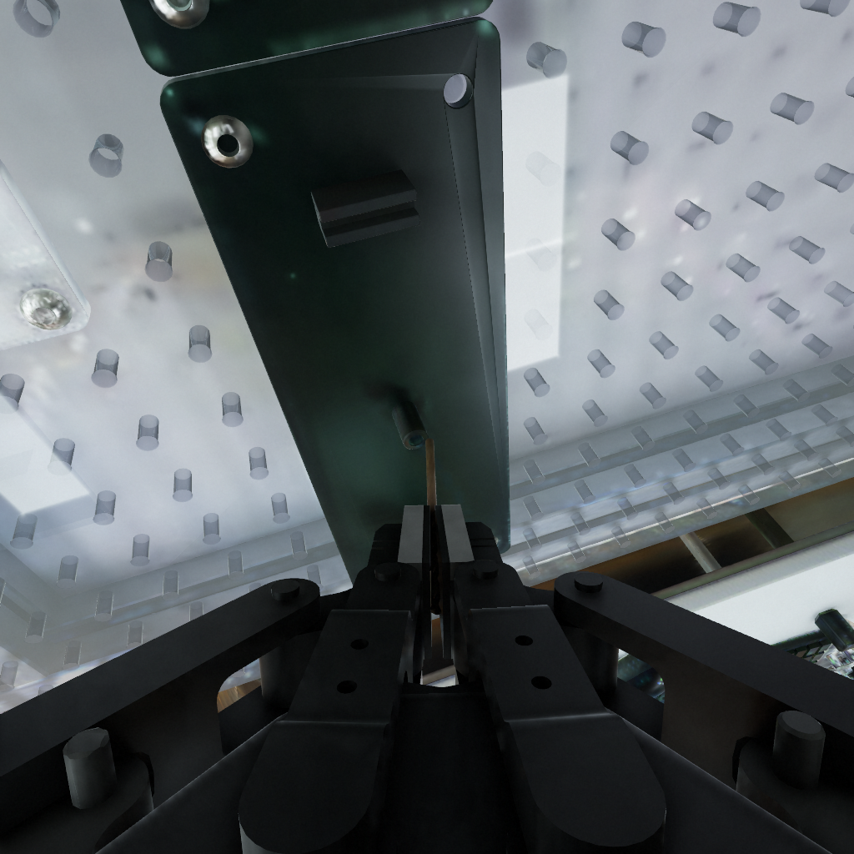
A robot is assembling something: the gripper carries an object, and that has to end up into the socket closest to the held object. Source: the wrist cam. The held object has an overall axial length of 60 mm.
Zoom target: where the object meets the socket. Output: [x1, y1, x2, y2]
[400, 400, 510, 510]
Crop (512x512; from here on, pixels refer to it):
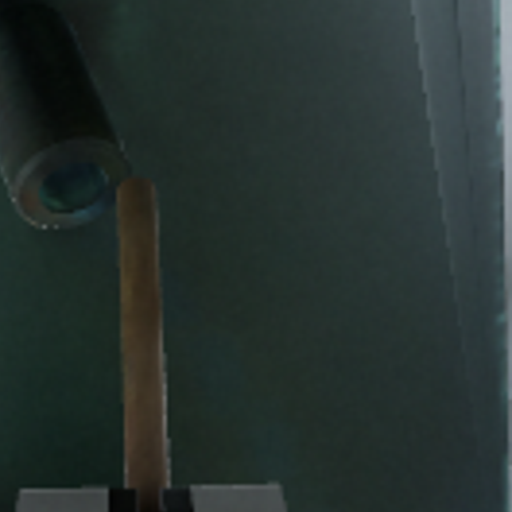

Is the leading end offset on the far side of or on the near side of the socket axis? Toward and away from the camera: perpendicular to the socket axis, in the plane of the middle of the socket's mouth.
far side

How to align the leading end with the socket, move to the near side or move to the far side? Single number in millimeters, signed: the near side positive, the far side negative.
2

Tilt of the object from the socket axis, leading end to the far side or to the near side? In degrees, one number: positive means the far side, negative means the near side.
9

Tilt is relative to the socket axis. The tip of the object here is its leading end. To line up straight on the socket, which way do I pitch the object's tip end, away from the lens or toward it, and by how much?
Toward the lens, 9°
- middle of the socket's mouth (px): [73, 187]
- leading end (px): [136, 188]
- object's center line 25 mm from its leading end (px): [146, 466]
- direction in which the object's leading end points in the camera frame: [-0.02, -0.62, 0.78]
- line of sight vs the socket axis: 47°

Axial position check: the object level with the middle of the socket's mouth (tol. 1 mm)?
yes
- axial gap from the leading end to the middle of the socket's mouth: 1 mm
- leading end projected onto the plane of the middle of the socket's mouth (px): [133, 181]
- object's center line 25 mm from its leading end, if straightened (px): [260, 478]
